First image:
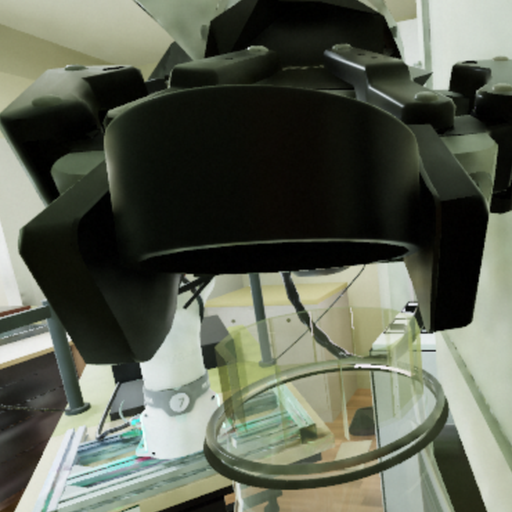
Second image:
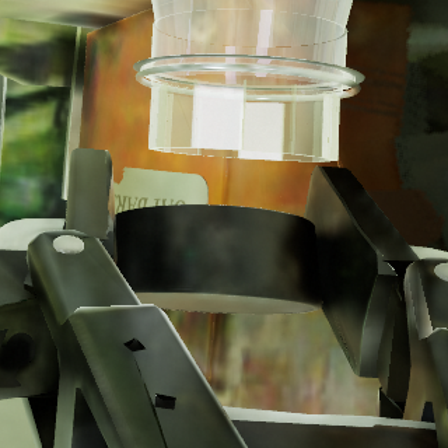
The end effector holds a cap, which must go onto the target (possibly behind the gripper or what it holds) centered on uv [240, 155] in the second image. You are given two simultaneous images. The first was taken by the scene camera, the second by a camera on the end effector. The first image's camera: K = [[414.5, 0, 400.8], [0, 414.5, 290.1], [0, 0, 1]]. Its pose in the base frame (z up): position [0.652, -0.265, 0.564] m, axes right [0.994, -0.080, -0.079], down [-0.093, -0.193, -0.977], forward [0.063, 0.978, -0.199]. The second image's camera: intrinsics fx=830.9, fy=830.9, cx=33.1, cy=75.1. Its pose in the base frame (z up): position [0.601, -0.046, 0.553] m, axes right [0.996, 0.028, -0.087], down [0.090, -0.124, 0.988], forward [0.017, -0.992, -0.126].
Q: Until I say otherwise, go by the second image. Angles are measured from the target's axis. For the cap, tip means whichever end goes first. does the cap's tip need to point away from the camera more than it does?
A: no
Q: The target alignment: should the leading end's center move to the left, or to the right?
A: Right
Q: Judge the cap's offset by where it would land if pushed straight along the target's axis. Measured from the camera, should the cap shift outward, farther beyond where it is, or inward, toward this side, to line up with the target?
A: Inward
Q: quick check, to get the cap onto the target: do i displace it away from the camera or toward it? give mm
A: toward the camera, 8.7 mm
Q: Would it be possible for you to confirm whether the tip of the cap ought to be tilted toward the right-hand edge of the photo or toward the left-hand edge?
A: It ought to be tilted toward the right-hand edge.
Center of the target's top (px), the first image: [321, 329]
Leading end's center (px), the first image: [284, 263]
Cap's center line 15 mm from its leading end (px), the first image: [277, 156]
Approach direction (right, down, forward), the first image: [0.08, 0.98, 0.20]
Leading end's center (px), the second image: [209, 222]
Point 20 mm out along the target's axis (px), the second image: [234, 267]
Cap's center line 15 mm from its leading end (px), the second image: [211, 303]
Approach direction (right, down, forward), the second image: [0.09, -0.99, 0.13]
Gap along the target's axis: 12.8 mm
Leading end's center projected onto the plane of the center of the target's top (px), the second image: [213, 156]
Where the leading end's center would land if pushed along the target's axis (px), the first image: [296, 349]
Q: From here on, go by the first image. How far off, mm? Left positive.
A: 4.1 mm
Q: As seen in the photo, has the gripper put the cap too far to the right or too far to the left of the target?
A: It has put it too far to the left.
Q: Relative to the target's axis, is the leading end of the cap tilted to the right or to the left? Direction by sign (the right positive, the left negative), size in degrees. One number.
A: -3
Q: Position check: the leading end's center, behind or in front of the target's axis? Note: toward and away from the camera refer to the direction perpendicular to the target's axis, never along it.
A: In front
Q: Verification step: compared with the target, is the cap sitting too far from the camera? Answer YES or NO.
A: NO
